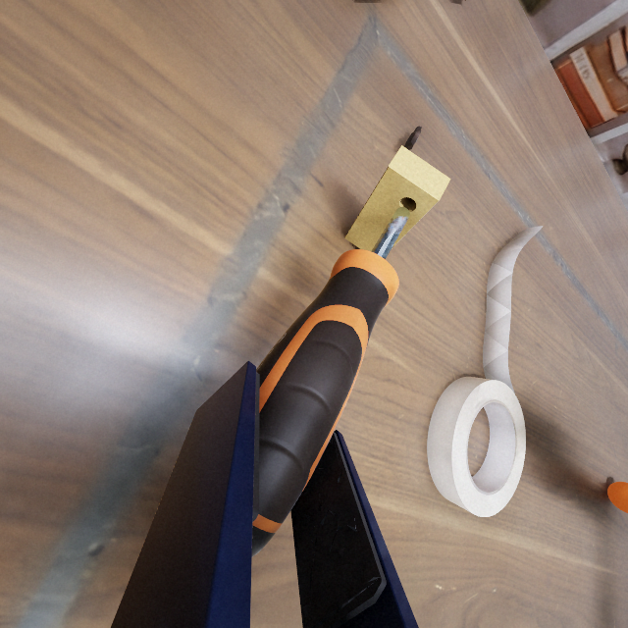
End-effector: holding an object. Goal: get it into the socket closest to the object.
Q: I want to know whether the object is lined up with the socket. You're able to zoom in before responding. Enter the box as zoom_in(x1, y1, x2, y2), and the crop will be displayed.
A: zoom_in(370, 160, 470, 260)
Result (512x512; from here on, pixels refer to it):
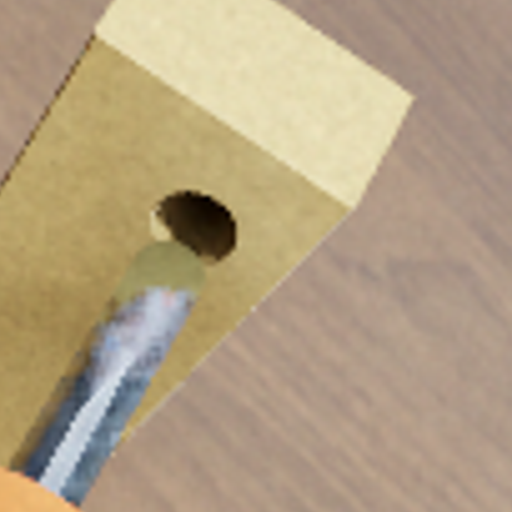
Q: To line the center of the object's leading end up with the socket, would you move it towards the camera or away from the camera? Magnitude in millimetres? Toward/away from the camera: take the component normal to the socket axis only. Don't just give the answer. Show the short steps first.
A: Leading end at (168, 273), socket at (193, 229)
Gap along the axis ≈ 5.2 mm
Pushed straight in, it lands at (187, 241)
Its miss has a component of 14.3 px away from the camera
Scale that way ≈ 7.15 px/mm
Offset = 14.3 / 7.15 = 2.0 mm
Answer: 2.0 mm towards
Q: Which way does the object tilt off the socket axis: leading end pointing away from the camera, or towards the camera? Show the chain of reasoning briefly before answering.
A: If it were straight, the object would be seen about 46° from end-on
It's seen about 39° from end-on
Its rear end leans 46 - 39 = 7° towards the camera, so its leading end points away from the camera
Answer: Away
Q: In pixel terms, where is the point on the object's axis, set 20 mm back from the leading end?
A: (101, 387)
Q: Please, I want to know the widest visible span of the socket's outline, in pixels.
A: 89
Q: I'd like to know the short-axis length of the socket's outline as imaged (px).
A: 70
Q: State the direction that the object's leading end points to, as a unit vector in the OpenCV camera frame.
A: [0.49, -0.75, 0.44]
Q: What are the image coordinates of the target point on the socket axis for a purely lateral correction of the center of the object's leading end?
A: (175, 260)
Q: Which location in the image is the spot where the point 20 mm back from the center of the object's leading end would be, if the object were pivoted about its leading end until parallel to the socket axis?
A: (93, 401)
